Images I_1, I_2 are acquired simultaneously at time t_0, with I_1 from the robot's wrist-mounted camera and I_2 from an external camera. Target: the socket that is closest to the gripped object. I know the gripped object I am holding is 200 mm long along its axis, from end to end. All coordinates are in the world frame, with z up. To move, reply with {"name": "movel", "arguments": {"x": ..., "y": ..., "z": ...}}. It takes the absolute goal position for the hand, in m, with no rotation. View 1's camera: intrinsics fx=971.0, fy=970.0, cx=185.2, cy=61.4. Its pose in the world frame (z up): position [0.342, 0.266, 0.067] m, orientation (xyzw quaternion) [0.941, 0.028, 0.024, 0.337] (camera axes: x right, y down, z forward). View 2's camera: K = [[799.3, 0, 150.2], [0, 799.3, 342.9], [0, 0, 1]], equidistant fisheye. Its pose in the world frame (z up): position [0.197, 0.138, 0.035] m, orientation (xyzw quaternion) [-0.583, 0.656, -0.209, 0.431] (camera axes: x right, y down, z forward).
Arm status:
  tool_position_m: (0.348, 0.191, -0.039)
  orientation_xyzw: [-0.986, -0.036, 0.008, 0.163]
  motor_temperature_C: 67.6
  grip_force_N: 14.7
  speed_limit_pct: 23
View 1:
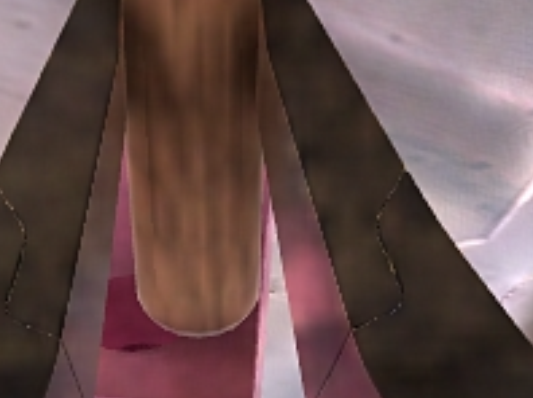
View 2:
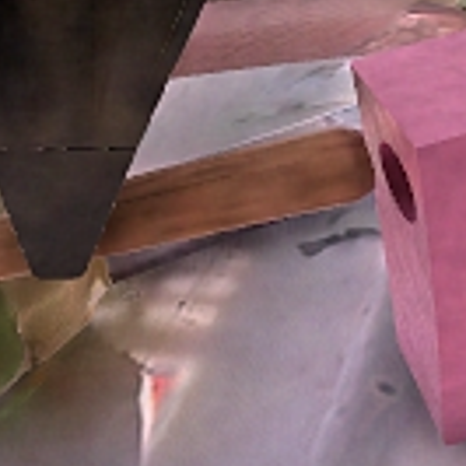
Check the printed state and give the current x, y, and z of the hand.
(0.348, 0.191, -0.039)
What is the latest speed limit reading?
23%
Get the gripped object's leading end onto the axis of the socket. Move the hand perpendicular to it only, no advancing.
{"name": "movel", "arguments": {"x": 0.336, "y": 0.190, "z": -0.040}}
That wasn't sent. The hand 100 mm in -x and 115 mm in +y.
{"name": "movel", "arguments": {"x": 0.248, "y": 0.306, "z": -0.039}}
